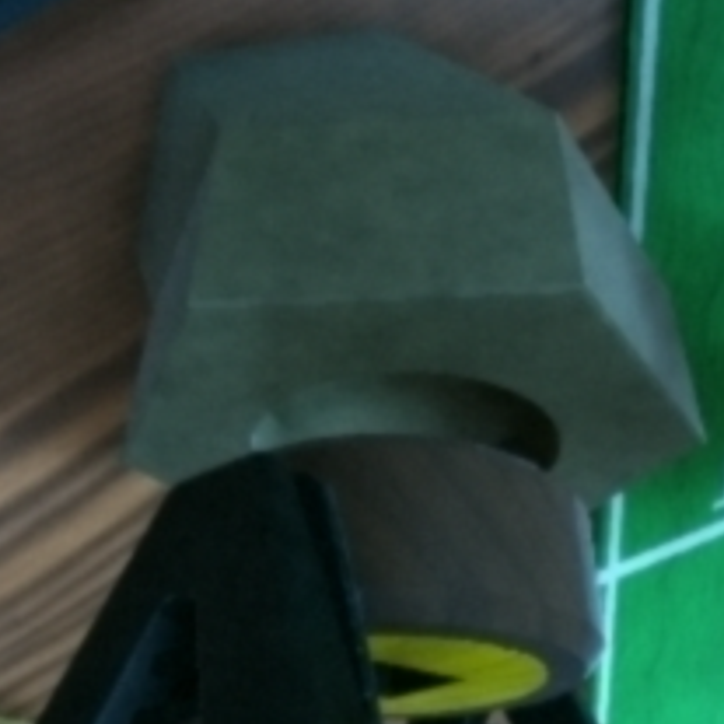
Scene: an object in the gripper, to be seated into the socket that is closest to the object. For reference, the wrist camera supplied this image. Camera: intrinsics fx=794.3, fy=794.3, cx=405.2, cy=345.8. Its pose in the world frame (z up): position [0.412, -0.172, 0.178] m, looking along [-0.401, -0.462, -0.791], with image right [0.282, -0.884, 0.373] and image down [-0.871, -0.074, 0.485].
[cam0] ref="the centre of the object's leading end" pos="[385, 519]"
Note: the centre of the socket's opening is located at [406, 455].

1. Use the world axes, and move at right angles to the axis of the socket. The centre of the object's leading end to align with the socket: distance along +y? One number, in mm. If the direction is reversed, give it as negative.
-13
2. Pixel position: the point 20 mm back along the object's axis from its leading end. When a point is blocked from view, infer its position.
[384, 679]
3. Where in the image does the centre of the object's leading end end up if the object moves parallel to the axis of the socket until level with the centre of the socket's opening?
[387, 379]
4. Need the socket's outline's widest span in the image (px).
309 px
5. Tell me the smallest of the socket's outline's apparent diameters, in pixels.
144 px
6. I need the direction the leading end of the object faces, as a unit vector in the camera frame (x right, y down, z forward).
[-0.01, -0.82, 0.58]
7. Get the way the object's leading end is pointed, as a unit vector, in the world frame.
[0.48, -0.20, -0.85]
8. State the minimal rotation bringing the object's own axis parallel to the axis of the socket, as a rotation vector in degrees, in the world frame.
[0, 0, 0]
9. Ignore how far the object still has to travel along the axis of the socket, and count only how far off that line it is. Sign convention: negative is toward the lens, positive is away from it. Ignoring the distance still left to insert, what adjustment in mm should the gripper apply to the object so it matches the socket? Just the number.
24
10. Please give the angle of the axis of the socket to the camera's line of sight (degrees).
63 deg
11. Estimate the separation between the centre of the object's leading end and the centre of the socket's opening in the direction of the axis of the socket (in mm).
22 mm
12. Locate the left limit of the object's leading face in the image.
[196, 519]
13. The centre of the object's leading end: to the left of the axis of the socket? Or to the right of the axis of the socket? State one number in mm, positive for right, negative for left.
-3
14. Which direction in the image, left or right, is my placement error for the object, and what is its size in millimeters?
Left, 3 mm
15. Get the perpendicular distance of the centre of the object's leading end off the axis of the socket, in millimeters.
24 mm
